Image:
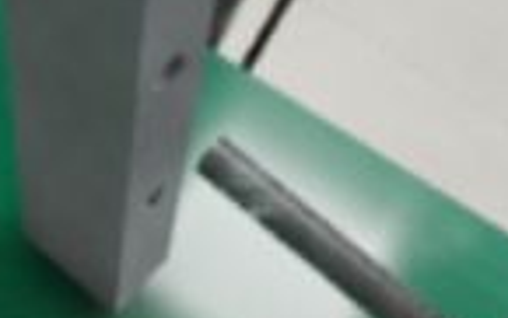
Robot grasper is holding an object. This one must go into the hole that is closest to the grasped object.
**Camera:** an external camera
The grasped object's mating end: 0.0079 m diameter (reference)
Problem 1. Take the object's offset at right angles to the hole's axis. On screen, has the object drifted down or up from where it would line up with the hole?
Down
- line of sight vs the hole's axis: 72°
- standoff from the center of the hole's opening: 15 mm
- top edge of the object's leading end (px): (226, 135)
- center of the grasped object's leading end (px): (210, 154)
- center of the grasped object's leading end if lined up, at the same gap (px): (237, 123)
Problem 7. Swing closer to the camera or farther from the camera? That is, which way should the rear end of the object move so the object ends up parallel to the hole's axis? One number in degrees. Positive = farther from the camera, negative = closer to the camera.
1
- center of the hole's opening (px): (171, 71)
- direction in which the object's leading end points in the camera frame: [-0.76, -0.59, 0.27]
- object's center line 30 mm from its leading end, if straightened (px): (350, 266)
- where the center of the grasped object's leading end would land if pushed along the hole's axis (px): (145, 101)
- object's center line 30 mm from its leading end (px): (349, 268)
